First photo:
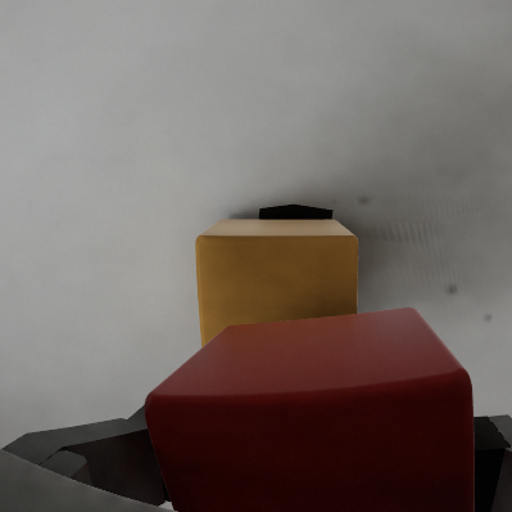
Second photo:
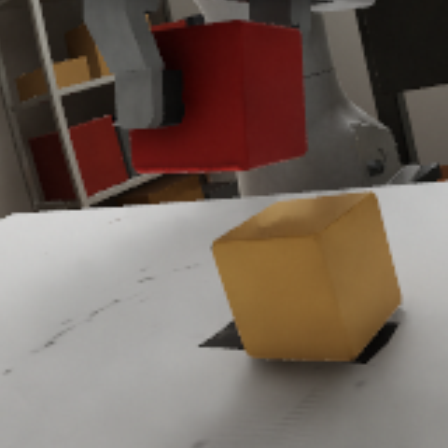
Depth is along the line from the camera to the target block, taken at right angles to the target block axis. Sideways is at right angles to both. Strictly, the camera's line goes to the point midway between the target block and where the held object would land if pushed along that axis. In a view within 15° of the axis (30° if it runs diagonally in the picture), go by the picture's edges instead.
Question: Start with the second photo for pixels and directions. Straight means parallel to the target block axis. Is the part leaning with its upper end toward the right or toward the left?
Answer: Its upper end is leaning toward the right.
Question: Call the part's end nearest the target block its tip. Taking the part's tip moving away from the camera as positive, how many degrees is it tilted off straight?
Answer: -3°
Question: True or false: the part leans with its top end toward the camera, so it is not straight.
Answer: False
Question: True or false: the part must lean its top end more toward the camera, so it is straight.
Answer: True
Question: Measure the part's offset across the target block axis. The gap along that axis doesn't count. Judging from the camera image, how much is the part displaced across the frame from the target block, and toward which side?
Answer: 20.0 mm toward the left
